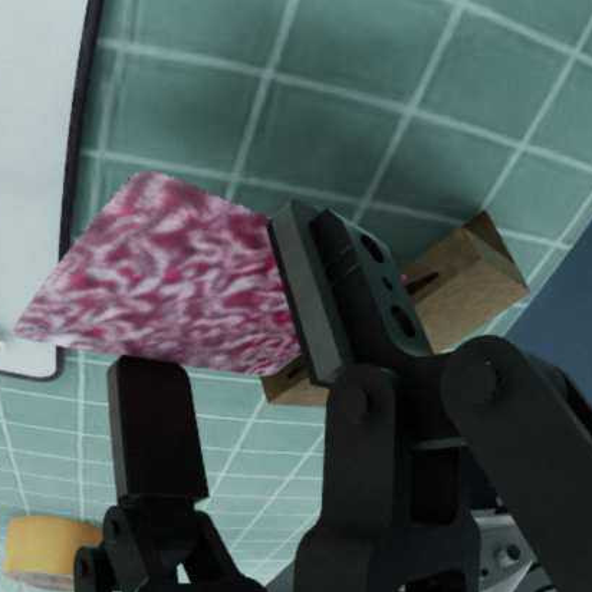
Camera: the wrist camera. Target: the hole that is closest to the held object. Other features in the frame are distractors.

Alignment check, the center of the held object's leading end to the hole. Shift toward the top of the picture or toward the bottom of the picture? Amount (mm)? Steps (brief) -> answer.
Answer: Leading end at [335, 330], hole at [355, 324]
Gap along the axis ≈ 6.2 mm
Pushed straight in, it lands at [347, 333]
Its miss has a component of 10.0 px toward the bottom of the picture
Scale that way ≈ 3.32 px/mm
Offset = 10.0 / 3.32 = 3.0 mm
Final answer: up, 3.0 mm

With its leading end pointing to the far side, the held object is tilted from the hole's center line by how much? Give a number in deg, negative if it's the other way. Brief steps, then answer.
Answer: If it were straight, the held object would be seen about 38° from end-on
It's seen about 37° from end-on
Its tail end leans 38 - 37 = 1° to the near side, so its leading end points to the far side
Final answer: 1

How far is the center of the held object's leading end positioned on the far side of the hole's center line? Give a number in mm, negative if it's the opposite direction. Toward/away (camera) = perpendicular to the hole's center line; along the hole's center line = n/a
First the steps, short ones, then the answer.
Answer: Leading end at [335, 330], hole at [355, 324]
Gap along the axis ≈ 6.2 mm
Pushed straight in, it lands at [347, 333]
Its miss has a component of 5.2 px to the far side
Scale that way ≈ 2.67 px/mm
Offset = 5.2 / 2.67 = 1.9 mm
Final answer: 1.9

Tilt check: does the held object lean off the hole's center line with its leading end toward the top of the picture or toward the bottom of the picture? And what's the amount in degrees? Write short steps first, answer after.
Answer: Leading end at [335, 330]
50 mm back along its center line: [203, 299]
If it were straight, that would be at [202, 297]
The difference has a component of 1.3 px toward the bottom of the picture
At about 4.39 px/mm, that's 1.3 / 4.39 = 0.3 mm
Its tail end leans asin(0.3 / 50) = 0° that way
Final answer: 0°

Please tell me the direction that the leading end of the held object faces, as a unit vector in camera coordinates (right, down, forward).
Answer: [0.67, 0.24, 0.70]

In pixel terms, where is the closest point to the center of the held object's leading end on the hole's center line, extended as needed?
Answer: [343, 321]

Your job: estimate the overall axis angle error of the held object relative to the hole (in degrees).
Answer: 1°
